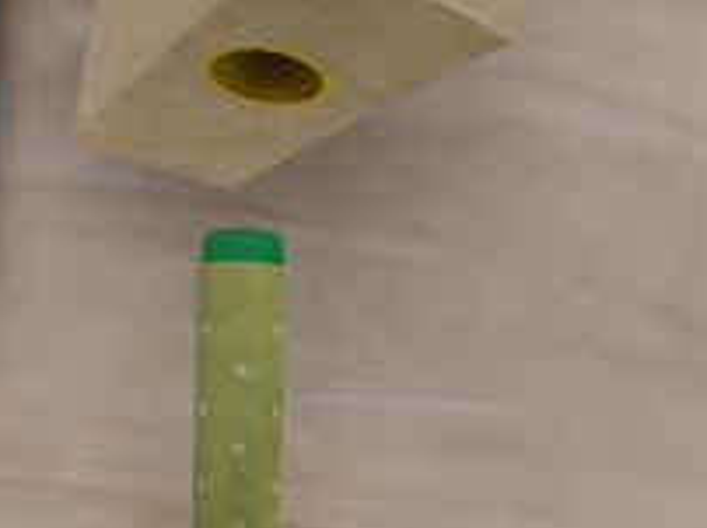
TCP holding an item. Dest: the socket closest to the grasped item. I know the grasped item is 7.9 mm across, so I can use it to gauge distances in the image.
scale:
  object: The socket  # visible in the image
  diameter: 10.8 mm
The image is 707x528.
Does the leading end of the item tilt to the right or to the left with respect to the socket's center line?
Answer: Left
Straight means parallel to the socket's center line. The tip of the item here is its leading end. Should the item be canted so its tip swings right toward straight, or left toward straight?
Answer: Right
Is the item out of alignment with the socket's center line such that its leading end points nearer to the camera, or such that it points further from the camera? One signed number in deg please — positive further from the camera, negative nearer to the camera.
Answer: -10
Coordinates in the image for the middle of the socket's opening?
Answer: (265, 77)
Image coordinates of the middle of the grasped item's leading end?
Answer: (242, 234)
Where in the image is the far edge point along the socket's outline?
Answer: (262, 101)
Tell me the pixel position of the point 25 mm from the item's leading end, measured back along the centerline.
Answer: (236, 506)
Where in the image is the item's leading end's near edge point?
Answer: (244, 228)
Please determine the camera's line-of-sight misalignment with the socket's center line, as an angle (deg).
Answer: 62°
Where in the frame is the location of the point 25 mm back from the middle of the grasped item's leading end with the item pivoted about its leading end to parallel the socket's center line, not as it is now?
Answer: (200, 504)
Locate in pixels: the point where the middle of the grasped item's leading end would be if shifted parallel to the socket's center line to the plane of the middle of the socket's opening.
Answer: (266, 78)
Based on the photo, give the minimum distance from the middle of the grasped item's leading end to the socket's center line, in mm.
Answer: 0.1 mm
